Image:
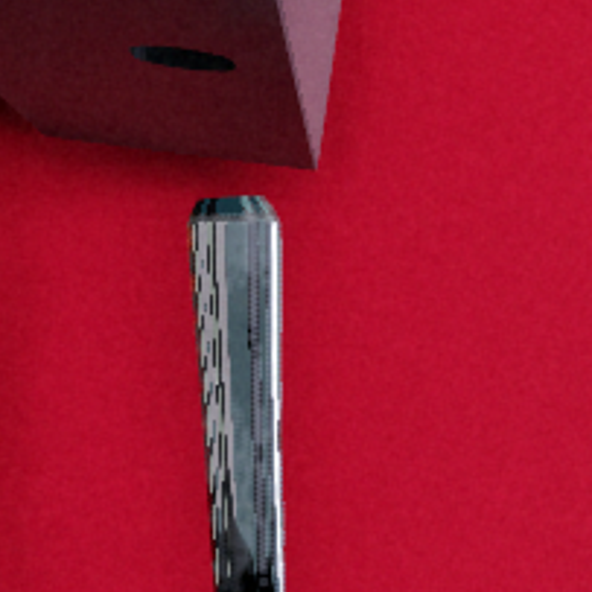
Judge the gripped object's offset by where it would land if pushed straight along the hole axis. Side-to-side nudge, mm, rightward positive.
-6.9 mm

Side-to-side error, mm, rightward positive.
6.9 mm

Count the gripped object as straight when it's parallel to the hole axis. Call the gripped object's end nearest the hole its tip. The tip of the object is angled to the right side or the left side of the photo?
It is angled to the left side.

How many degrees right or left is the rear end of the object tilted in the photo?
9.7° right.

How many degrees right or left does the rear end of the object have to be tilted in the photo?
9.7° left.

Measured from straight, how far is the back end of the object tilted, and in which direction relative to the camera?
3.1°, away from the camera

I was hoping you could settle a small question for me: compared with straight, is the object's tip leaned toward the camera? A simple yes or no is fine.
Yes

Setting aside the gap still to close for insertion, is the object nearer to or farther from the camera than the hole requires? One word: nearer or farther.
nearer

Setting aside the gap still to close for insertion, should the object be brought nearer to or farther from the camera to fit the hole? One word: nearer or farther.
farther
